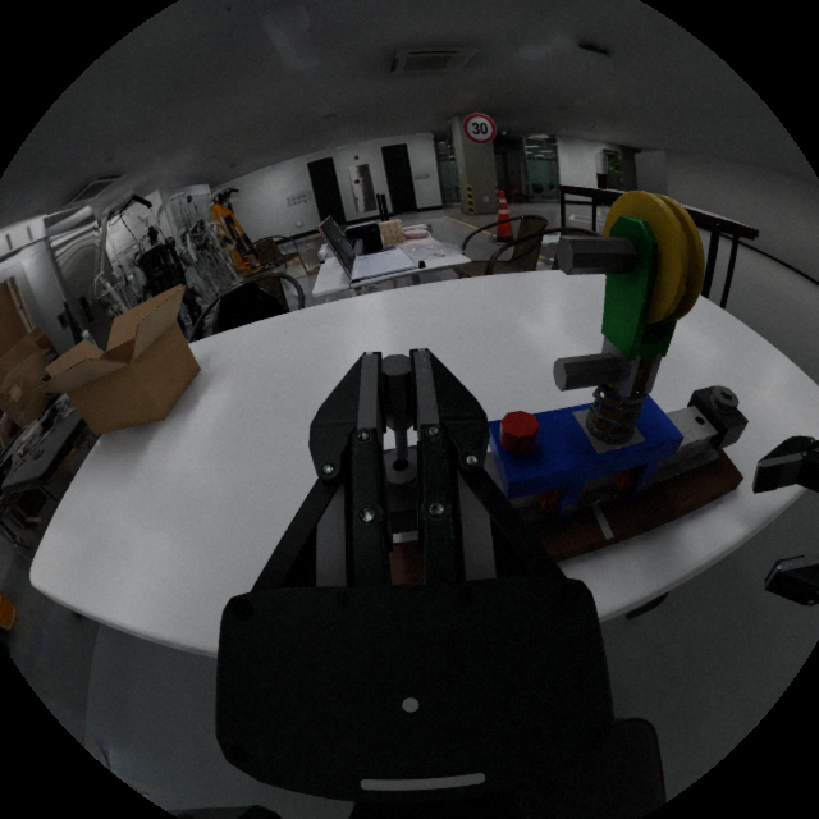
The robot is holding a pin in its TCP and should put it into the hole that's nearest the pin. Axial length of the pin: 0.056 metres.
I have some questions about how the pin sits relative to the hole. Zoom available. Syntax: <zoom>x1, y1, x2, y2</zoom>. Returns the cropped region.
<zoom>330, 390, 460, 520</zoom>
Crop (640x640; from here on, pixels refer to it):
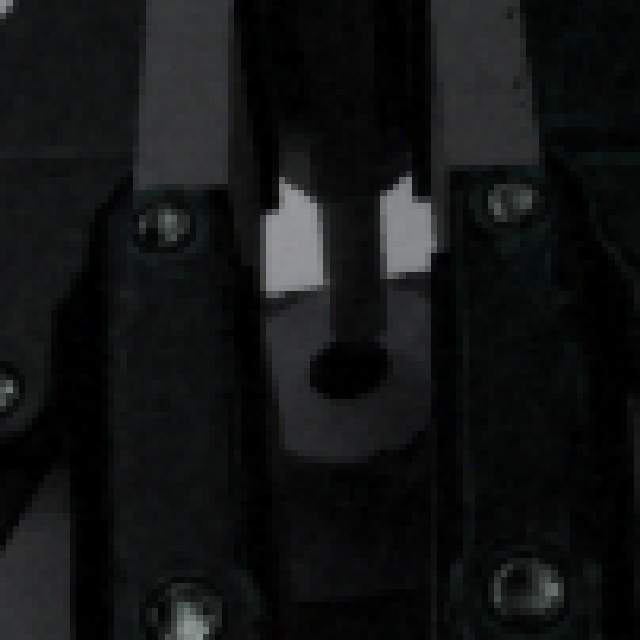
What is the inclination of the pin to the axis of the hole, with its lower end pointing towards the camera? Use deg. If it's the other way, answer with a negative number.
-4
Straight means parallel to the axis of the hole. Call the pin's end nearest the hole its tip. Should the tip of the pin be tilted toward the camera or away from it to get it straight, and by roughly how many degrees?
Toward the camera, 4°
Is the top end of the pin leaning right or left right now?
Right
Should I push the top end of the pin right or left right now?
Left
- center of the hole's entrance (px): (349, 368)
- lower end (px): (358, 327)
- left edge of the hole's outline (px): (314, 377)
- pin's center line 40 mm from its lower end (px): (337, 26)
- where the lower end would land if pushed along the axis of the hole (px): (365, 353)
